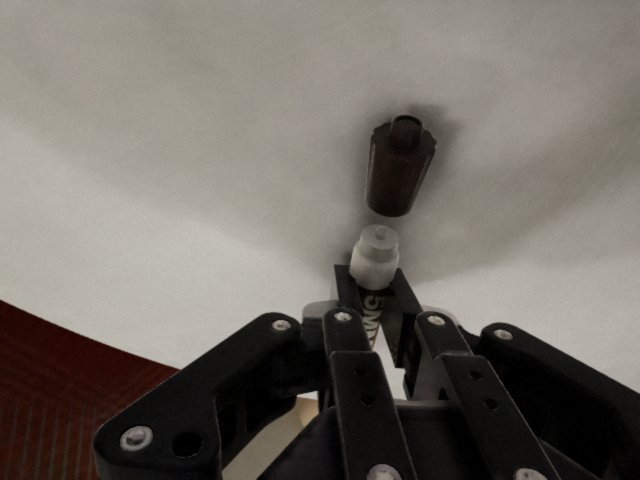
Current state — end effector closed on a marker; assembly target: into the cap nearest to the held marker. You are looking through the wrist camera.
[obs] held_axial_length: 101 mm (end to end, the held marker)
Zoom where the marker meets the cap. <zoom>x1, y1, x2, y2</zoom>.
<zoom>300, 160, 470, 330</zoom>
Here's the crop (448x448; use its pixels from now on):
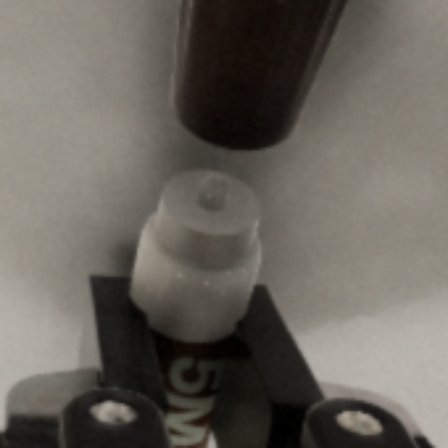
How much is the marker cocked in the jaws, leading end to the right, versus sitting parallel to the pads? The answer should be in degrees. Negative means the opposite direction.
0
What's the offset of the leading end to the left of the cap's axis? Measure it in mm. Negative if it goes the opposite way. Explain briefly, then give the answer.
Leading end at (216, 179), cap at (234, 107)
Gap along the axis ≈ 12.7 mm
Pushed straight in, it lands at (234, 106)
Its miss has a component of 0.1 px to the right
Scale that way ≈ 8.23 px/mm
Offset = 0.1 / 8.23 = 0.0 mm
Answer: 0.0
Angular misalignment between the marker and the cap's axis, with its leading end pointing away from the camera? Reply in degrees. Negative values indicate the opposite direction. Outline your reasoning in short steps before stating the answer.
Leading end at (216, 179)
30 mm back along its center line: (179, 334)
If it were straight, that would be at (183, 317)
The difference has a component of 18.5 px nearer to the camera
At about 5.27 px/mm, that's 18.5 / 5.27 = 3.5 mm
Its back end leans asin(3.5 / 30) = 7° that way, so its leading end points further from the camera
Answer: 7
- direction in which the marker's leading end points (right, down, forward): [0.09, -0.75, -0.65]
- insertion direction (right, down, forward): [0.06, -0.67, -0.74]
